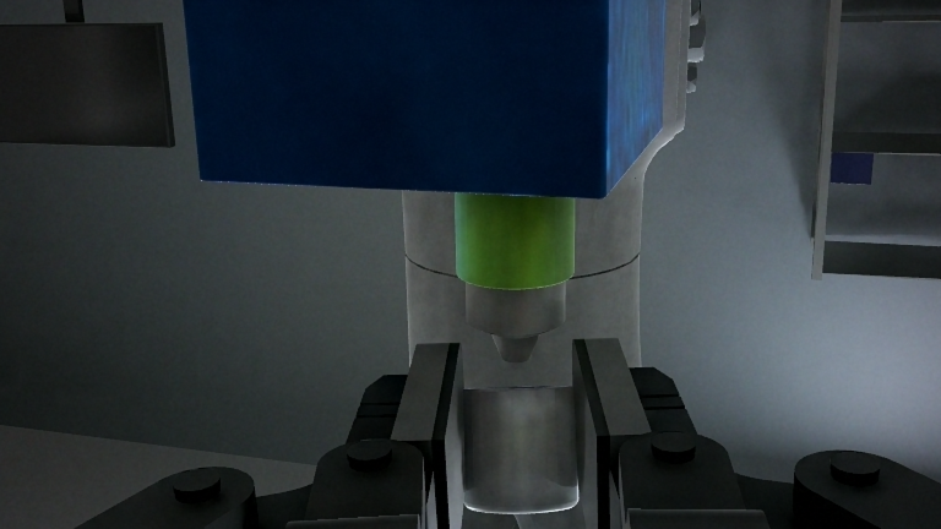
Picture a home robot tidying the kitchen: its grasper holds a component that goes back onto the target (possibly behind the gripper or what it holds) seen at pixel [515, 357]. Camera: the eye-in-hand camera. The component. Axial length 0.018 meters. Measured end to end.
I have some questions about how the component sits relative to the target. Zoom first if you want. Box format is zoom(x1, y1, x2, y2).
zoom(380, 279, 630, 529)
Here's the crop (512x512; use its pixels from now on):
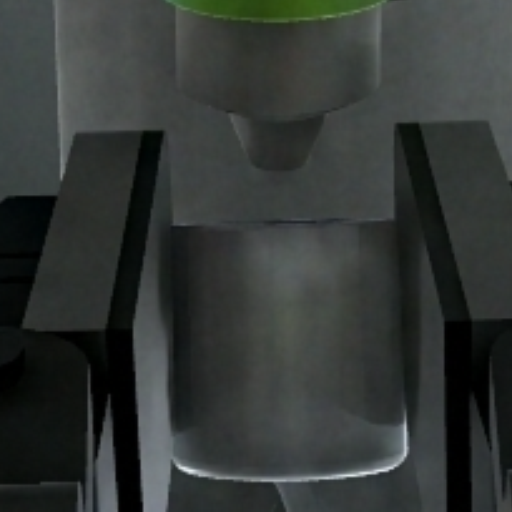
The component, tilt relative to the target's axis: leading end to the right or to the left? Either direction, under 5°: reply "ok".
ok
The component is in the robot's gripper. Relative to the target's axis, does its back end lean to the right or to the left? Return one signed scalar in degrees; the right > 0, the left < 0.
1
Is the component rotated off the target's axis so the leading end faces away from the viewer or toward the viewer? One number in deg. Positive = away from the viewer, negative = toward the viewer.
22
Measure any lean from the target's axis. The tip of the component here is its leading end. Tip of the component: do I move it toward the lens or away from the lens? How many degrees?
Toward the lens, 22°
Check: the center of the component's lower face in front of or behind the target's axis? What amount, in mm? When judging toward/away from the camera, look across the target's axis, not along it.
Behind, 0.1 mm
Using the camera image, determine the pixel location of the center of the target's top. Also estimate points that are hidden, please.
(278, 160)
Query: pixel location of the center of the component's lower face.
(281, 221)
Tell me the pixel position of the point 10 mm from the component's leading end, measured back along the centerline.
(286, 354)
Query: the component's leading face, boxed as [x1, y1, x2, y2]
[166, 217, 398, 225]
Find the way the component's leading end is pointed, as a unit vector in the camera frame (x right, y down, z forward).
[-0.03, -0.99, 0.10]
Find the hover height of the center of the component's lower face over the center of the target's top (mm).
5.0 mm
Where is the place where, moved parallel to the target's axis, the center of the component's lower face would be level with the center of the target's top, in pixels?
(281, 160)
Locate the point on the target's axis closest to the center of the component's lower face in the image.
(279, 222)
